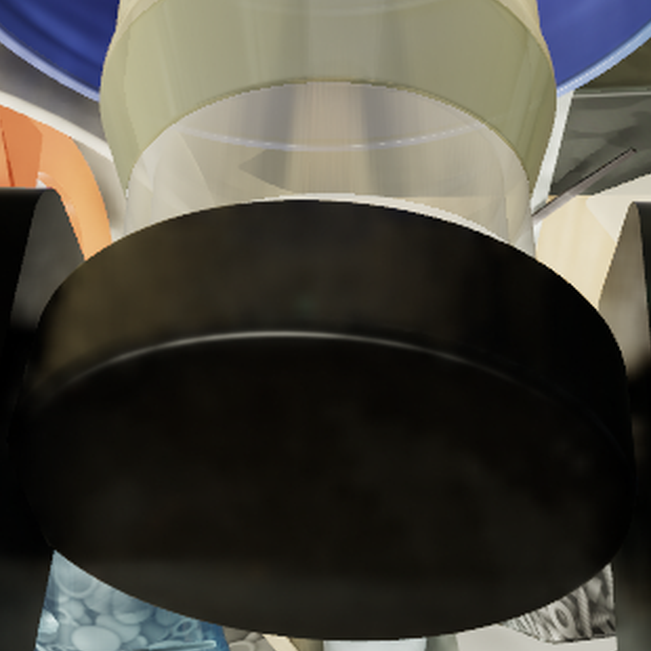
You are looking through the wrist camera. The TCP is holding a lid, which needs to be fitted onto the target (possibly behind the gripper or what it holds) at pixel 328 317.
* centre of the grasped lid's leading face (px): (328, 396)
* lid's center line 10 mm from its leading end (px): (319, 501)
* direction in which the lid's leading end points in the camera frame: [0.06, -0.75, 0.66]
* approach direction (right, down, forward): [-0.01, -0.83, 0.56]
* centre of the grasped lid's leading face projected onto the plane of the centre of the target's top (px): (328, 279)
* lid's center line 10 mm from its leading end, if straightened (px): (328, 508)
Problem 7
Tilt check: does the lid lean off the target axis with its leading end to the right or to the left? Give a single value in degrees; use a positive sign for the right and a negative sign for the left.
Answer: +4
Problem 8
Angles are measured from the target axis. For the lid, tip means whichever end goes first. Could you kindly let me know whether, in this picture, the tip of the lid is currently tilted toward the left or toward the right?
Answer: The tip is tilted toward the right.
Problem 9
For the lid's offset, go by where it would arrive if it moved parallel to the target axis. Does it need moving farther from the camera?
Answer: Yes.
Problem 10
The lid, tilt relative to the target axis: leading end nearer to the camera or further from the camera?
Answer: further
